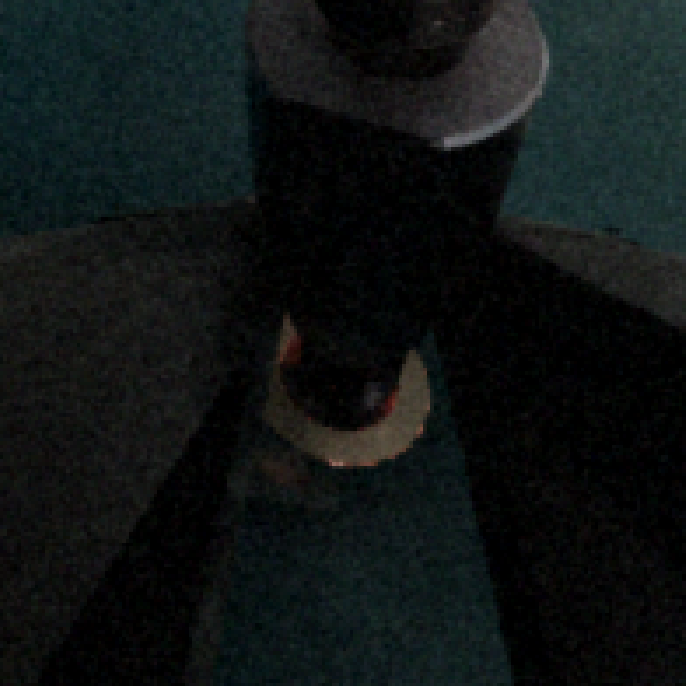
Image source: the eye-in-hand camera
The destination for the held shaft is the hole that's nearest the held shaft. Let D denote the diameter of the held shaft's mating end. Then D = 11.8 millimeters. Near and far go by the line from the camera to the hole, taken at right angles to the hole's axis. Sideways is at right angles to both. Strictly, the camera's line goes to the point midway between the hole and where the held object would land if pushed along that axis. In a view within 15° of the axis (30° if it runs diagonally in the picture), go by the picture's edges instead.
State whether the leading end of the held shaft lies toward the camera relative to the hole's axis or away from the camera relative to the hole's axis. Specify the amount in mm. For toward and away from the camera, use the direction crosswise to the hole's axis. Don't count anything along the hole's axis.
Toward, 1.9 mm

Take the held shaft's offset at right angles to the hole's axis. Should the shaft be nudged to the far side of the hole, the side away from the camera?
Yes

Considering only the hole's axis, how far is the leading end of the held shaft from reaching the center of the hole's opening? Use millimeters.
4.5 mm

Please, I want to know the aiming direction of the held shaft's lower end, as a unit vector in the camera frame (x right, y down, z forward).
[-0.10, 0.63, 0.77]

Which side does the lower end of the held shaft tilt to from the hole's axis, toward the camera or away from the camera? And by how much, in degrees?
Away, 15 deg

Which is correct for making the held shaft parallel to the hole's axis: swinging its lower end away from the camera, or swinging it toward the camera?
Toward

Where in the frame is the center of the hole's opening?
x=340, y=375

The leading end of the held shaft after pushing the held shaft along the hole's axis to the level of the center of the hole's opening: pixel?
x=340, y=390

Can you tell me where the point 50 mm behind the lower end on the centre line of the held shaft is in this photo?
x=392, y=83

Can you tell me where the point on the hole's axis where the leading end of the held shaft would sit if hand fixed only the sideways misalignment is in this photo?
x=351, y=358

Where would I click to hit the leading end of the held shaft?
x=352, y=373

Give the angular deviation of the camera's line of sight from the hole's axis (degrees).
36 deg

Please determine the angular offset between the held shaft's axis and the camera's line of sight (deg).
23 deg

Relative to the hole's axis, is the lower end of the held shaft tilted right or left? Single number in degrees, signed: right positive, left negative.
10

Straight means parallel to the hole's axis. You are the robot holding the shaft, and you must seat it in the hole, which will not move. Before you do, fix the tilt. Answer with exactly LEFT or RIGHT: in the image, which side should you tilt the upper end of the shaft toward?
RIGHT
